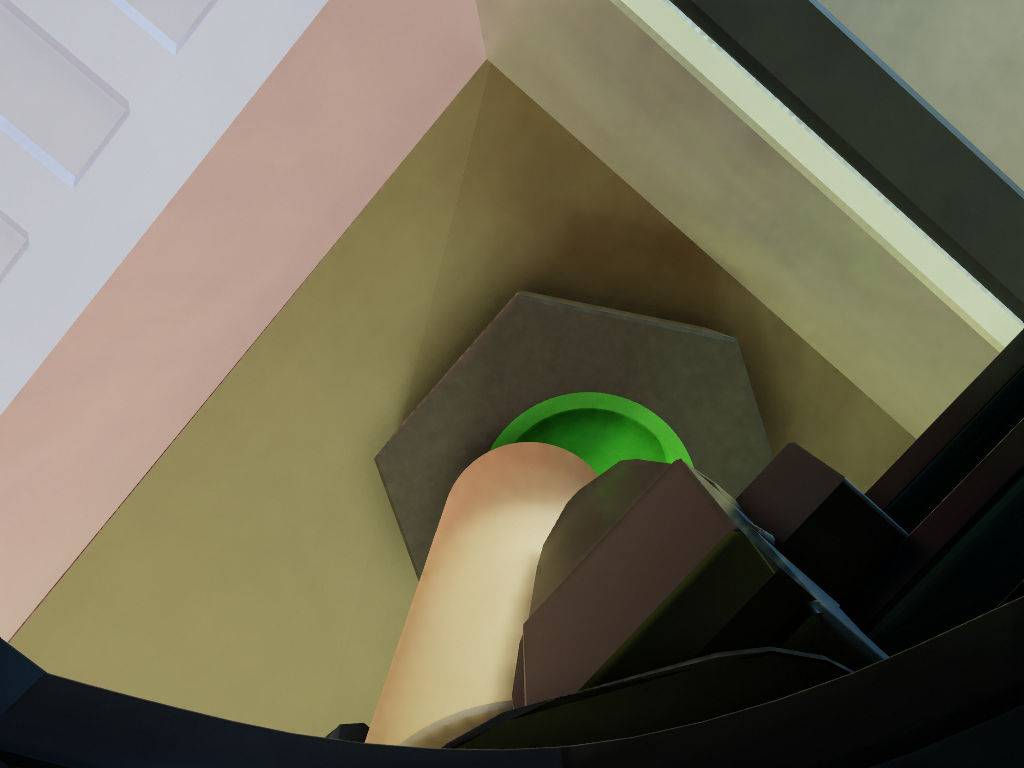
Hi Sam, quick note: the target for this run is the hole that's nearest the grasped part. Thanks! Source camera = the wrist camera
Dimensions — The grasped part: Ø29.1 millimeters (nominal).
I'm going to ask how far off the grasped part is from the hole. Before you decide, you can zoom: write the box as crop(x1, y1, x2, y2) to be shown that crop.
crop(210, 200, 700, 690)
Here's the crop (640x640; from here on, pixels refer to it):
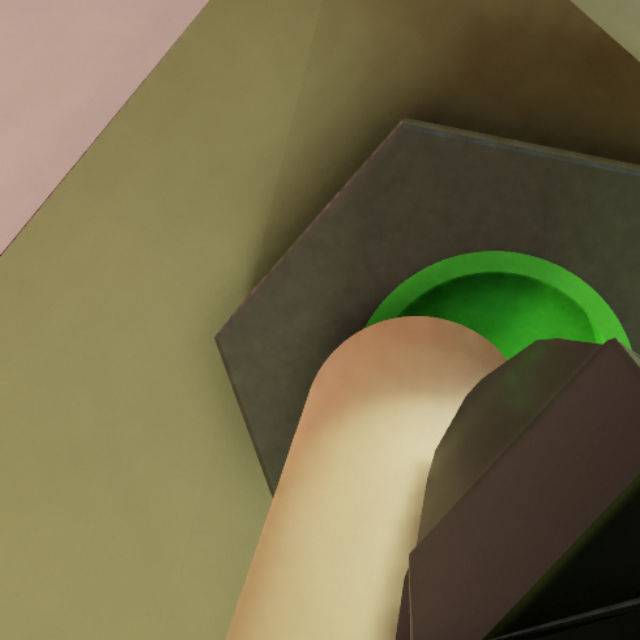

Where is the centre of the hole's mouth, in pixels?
[493, 394]

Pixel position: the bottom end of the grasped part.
[416, 427]

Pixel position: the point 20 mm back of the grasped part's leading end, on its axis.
[417, 478]

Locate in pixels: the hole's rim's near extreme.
[477, 272]

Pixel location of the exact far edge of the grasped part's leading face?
[431, 534]

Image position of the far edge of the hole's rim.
[508, 512]

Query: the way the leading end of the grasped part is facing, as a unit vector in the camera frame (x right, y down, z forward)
[0.01, -0.13, 0.99]

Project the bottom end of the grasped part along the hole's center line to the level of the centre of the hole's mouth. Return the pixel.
[416, 399]

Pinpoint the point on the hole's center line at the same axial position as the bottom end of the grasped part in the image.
[500, 422]

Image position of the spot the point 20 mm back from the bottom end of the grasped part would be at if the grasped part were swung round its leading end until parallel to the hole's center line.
[417, 479]

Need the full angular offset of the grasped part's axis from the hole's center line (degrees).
0
